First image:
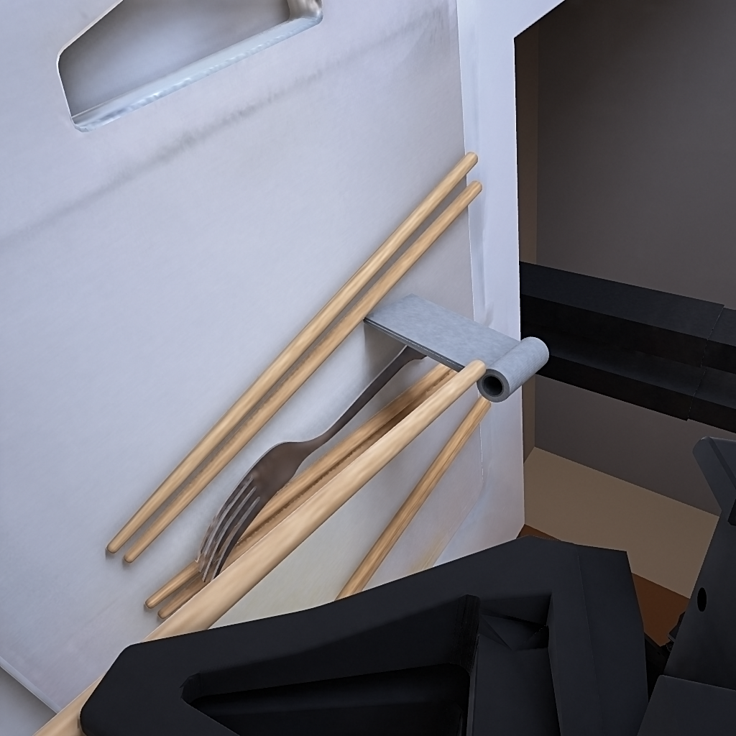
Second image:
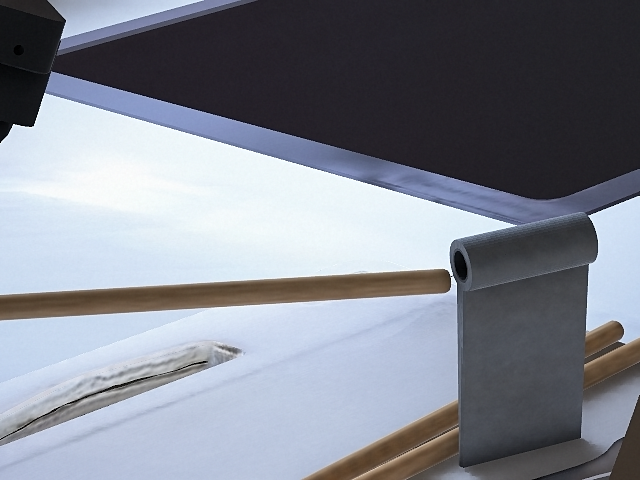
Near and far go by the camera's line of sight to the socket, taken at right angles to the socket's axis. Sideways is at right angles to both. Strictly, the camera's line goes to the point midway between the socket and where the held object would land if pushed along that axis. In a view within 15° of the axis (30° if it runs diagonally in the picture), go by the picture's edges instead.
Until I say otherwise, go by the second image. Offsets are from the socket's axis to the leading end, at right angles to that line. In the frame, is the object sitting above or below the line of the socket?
Below
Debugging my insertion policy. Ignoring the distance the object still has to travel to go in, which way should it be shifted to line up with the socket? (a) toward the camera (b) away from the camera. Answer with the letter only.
a
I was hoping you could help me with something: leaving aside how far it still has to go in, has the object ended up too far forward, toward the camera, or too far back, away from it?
back
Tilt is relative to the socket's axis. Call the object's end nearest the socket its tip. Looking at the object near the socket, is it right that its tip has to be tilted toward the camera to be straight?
No
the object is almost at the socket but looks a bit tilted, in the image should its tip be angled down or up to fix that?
its tip should be angled up.
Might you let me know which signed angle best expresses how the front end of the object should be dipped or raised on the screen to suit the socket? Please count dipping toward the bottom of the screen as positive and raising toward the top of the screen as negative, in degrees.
-9°
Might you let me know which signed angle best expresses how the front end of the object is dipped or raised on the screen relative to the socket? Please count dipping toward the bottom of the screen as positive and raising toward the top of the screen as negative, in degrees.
+9°
